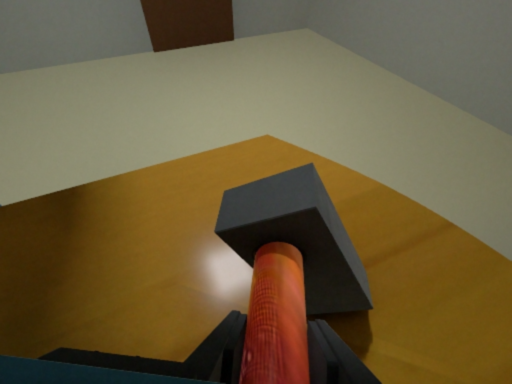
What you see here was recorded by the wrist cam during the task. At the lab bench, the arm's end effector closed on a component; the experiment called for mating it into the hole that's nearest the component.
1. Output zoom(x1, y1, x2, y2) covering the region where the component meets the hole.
zoom(160, 174, 370, 384)
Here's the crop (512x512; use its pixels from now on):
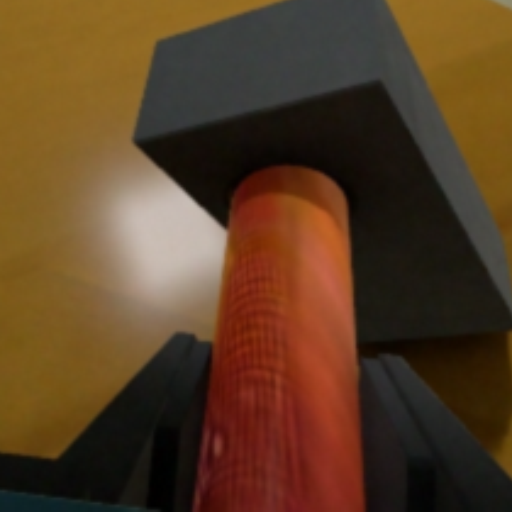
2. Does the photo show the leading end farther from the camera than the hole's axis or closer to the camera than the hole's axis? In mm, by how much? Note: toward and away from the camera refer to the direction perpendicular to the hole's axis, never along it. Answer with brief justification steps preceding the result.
Leading end at (289, 205), hole at (290, 201)
Gap along the axis ≈ 3.4 mm
Pushed straight in, it lands at (289, 192)
Its miss has a component of 9.5 px closer to the camera
Scale that way ≈ 2.2 px/mm
Offset = 9.5 / 2.2 = 4.3 mm
Final answer: 4.3 mm closer
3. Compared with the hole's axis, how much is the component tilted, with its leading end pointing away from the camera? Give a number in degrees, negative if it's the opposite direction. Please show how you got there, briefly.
If it were straight, the component would be seen about 61° from end-on
It's seen about 48° from end-on
Its rear end leans 61 - 48 = 13° closer to the camera, so its leading end points farther from the camera
Final answer: 13
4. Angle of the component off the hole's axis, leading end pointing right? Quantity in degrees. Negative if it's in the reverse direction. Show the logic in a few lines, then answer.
Leading end at (289, 205)
50 mm back along its center line: (283, 442)
If it were straight, that would be at (278, 465)
The difference has a component of 4.1 px right
At about 6.0 px/mm, that's 4.1 / 6.0 = 0.7 mm
Its rear end leans asin(0.7 / 50) = 1° that way, so its leading end points left
Final answer: -1
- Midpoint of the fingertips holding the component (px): (281, 419)
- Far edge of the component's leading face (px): (287, 243)
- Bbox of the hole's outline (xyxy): [228, 168, 352, 230]
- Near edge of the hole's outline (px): (291, 168)
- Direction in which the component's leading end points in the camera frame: [0.09, -0.56, 0.82]
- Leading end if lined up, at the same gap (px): (289, 214)
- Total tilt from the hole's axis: 13 deg
